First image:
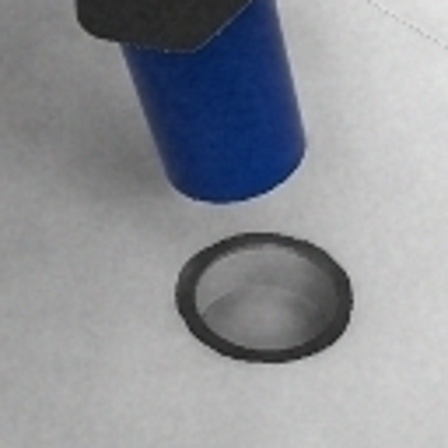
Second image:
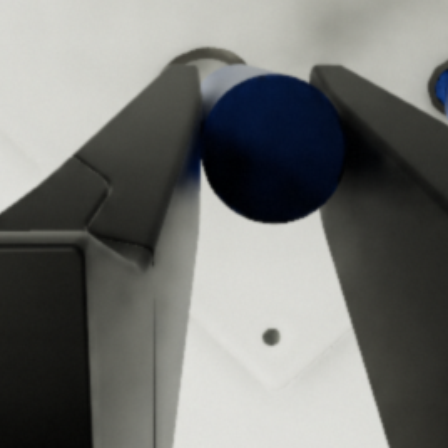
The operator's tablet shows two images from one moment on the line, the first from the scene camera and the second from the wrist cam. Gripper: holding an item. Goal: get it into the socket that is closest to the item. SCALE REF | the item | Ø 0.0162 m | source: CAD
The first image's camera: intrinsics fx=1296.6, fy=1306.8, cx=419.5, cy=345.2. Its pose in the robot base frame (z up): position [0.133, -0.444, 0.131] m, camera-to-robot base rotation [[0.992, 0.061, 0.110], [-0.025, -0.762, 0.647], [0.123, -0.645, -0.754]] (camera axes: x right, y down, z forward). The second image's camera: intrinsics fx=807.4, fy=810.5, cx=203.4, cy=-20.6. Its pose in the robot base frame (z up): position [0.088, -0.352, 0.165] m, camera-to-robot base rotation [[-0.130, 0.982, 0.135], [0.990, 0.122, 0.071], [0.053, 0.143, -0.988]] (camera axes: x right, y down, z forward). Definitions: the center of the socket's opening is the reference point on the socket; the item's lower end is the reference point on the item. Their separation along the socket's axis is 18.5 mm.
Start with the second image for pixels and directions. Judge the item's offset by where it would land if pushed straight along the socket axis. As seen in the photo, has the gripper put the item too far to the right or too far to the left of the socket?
It has put it too far to the right.
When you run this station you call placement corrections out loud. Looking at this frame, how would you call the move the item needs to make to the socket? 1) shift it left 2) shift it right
1
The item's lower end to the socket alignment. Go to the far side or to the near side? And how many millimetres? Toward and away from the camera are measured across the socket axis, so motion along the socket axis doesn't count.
Far side, 2.6 mm
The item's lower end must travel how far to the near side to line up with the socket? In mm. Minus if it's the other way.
-2.6
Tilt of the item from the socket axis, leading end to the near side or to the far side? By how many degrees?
Far side, 13 degrees
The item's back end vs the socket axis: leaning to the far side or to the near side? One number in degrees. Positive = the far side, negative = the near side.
-13
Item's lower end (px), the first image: (235, 153)
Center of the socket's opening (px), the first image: (266, 295)
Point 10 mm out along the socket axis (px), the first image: (269, 236)
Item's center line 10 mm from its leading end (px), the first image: (215, 83)
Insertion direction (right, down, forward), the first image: [-0.12, 0.64, 0.75]
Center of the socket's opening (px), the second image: (206, 102)
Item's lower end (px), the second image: (238, 112)
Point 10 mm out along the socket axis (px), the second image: (209, 118)
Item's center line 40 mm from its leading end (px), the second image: (265, 139)
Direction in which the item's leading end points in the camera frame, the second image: [-0.04, 0.08, 1.00]
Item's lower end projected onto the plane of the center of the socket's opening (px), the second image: (229, 82)
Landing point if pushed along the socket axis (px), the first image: (232, 269)
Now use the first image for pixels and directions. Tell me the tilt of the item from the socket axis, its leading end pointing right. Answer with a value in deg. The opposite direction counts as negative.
13
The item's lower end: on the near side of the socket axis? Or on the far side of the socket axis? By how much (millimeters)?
Far side, 4.1 mm
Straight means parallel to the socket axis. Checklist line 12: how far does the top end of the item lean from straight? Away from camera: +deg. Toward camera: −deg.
-2°
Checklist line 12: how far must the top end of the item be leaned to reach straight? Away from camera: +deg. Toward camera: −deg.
2°
